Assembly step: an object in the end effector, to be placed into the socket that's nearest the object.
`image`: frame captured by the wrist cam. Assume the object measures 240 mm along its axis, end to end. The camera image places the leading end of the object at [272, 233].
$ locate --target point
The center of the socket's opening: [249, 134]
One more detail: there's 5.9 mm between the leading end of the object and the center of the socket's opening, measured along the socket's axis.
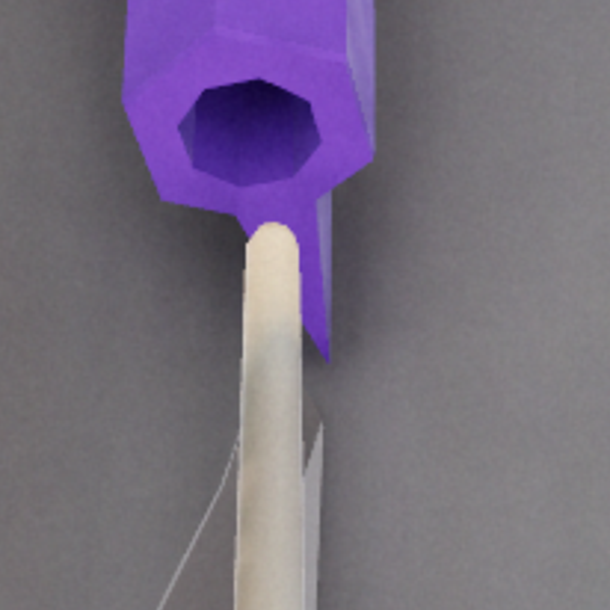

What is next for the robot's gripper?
Tilt the object's tail end 3° to the near side, pivoting on its leading end. Shift the object 1.5 mm left and 2.0 mm to the near side. Then push it straight in.

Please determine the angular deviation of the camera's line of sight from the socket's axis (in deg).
45

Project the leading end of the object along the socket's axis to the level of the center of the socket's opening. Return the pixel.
[274, 159]

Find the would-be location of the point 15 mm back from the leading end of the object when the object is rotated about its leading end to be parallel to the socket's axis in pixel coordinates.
[268, 435]
